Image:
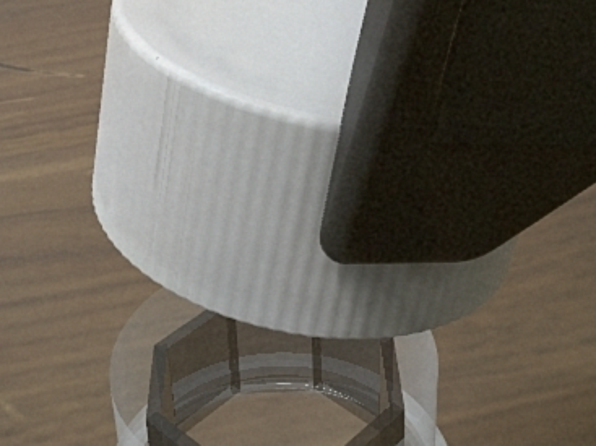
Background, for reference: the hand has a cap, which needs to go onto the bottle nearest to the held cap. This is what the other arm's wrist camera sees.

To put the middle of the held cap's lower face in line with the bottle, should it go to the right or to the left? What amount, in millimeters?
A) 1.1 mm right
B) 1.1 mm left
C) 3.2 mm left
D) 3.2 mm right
C
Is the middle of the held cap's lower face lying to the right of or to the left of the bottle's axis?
right
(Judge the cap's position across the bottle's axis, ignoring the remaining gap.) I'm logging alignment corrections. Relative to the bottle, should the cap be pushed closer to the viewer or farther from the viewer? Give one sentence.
It should be pushed farther from the viewer.
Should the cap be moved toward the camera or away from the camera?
away from the camera
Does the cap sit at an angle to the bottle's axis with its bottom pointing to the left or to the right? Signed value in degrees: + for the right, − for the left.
-11
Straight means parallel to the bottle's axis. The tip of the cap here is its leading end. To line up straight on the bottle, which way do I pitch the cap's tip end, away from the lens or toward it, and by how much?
Away from the lens, 3°
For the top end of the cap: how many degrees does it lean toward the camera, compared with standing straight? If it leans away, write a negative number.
-3°
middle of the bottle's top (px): [274, 374]
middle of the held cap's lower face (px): [302, 205]
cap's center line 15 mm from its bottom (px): [331, 52]
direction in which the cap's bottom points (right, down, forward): [-0.15, 0.90, 0.41]
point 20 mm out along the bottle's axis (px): [266, 207]
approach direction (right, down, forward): [0.04, 0.88, 0.47]
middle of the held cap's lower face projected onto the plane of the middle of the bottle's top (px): [307, 385]
